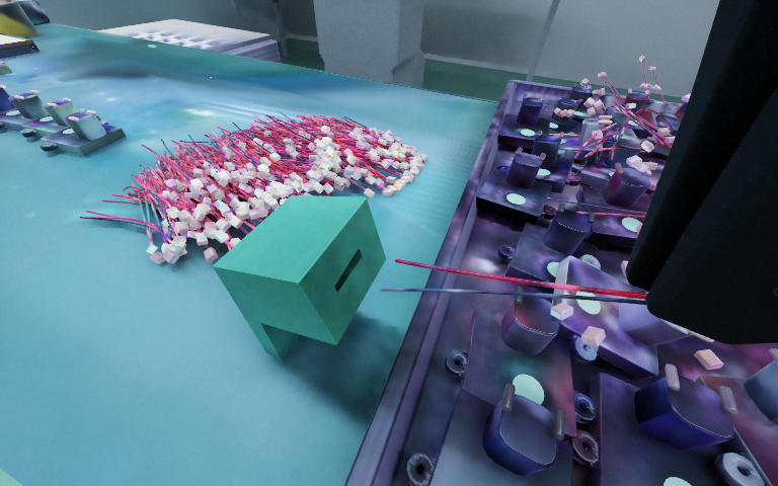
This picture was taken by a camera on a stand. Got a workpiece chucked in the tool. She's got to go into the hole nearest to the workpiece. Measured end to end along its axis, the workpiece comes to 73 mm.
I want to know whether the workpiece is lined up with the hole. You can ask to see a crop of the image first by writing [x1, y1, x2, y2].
[240, 90, 590, 440]
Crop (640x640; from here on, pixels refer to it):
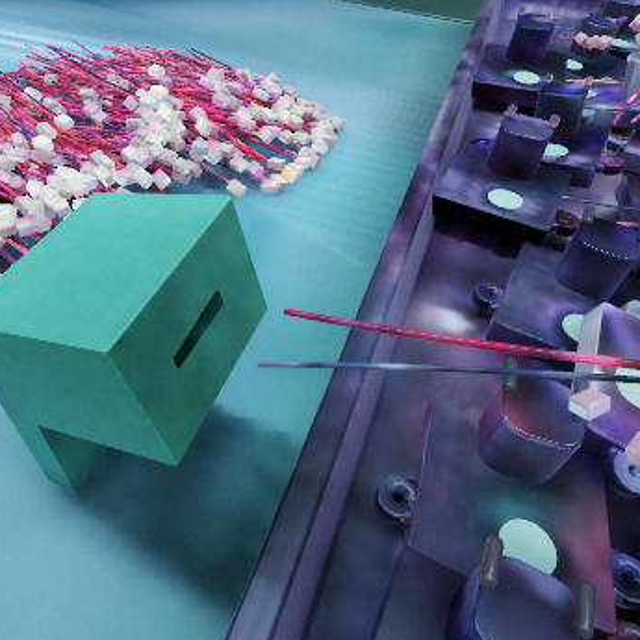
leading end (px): (271, 336)
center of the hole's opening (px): (199, 327)
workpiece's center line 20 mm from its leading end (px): (397, 349)
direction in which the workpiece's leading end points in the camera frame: [-0.88, -0.04, 0.47]
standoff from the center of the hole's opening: 9.1 mm
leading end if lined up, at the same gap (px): (251, 335)
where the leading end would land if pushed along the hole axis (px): (222, 328)
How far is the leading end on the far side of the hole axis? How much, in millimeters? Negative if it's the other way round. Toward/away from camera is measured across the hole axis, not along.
6.9
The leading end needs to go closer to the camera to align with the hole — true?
yes
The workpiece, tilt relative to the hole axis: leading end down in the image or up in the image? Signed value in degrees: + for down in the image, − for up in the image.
2
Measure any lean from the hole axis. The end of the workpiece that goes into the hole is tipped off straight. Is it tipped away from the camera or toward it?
away
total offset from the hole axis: 6.9 mm
